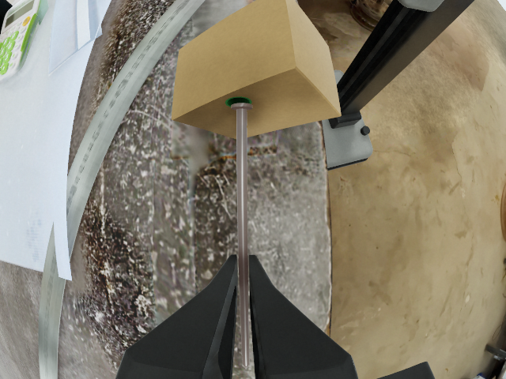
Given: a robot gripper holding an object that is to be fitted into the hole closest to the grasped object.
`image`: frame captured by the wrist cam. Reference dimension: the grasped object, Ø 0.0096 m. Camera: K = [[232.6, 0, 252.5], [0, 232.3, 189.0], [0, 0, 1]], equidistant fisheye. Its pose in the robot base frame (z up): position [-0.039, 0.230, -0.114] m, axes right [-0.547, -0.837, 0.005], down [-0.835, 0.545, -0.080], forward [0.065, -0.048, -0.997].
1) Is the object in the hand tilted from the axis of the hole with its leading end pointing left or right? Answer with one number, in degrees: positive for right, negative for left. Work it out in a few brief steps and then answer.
Leading end at [241, 103]
50 mm back along its center line: [242, 213]
If it were straight, that would be at [244, 216]
The difference has a component of 1.5 px left
At about 2.3 px/mm, that's 1.5 / 2.3 = 0.7 mm
Its tail end leans asin(0.7 / 50) = 1° that way, so its leading end points right
=> 1
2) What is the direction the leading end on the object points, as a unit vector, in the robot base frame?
[0.82, -0.53, 0.22]
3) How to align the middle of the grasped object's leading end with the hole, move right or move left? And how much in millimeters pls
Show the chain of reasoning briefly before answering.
Leading end at [241, 103], hole at [238, 102]
Gap along the axis ≈ 1.2 mm
Pushed straight in, it lands at [241, 100]
Its miss has a component of 3.3 px right
Scale that way ≈ 2.21 px/mm
Offset = 3.3 / 2.21 = 1.5 mm
=> 1.5 mm left
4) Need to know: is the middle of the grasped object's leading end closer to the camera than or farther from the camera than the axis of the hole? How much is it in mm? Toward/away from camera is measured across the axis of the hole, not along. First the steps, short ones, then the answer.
Leading end at [241, 103], hole at [238, 102]
Gap along the axis ≈ 1.2 mm
Pushed straight in, it lands at [241, 100]
Its miss has a component of 1.8 px closer to the camera
Scale that way ≈ 0.95 px/mm
Offset = 1.8 / 0.95 = 1.9 mm
=> 1.9 mm closer
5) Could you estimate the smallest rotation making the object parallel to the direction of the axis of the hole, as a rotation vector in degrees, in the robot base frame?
[7, 11, 1]
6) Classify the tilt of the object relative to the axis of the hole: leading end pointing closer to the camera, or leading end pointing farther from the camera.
Closer
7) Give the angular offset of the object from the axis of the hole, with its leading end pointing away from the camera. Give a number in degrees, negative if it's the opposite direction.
-13
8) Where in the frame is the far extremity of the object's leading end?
[241, 105]
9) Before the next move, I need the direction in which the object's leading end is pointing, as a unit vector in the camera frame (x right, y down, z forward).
[0.00, -0.99, -0.14]
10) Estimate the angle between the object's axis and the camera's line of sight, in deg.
77
